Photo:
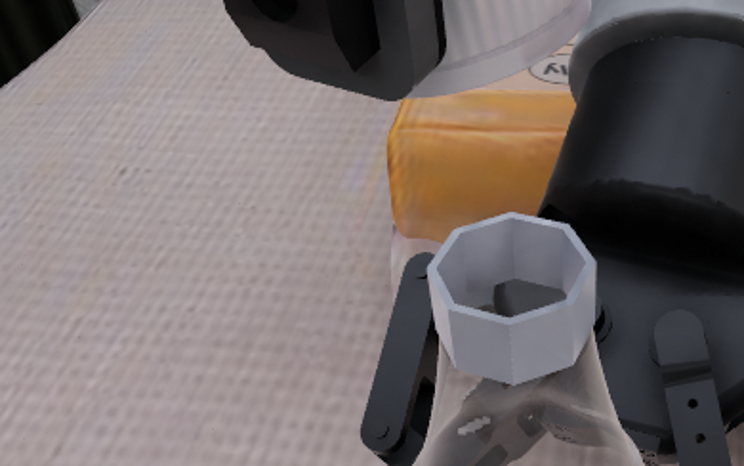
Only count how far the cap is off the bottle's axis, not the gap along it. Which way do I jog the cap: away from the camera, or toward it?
toward
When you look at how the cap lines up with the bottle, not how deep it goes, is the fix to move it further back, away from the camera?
No
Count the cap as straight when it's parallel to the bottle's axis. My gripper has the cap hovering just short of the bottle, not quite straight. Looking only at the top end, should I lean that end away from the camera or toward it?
Toward the camera.
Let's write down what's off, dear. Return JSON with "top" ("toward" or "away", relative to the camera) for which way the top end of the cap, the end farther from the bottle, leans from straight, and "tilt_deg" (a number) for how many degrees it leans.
{"top": "away", "tilt_deg": 6}
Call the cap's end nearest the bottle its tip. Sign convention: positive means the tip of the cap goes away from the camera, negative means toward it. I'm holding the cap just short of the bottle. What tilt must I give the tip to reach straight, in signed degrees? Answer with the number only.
6
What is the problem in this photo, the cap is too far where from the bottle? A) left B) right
A
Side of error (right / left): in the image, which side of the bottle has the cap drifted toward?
Left
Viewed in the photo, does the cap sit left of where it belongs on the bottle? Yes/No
Yes
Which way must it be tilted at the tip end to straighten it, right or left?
left
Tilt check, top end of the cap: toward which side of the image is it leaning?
Left
